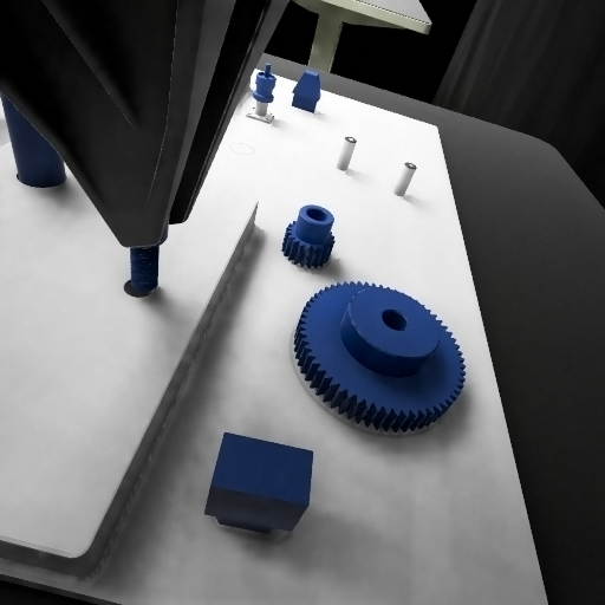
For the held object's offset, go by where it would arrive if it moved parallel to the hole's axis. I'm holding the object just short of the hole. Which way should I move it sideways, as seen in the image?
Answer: Left.
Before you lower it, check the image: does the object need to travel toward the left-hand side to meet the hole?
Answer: Yes
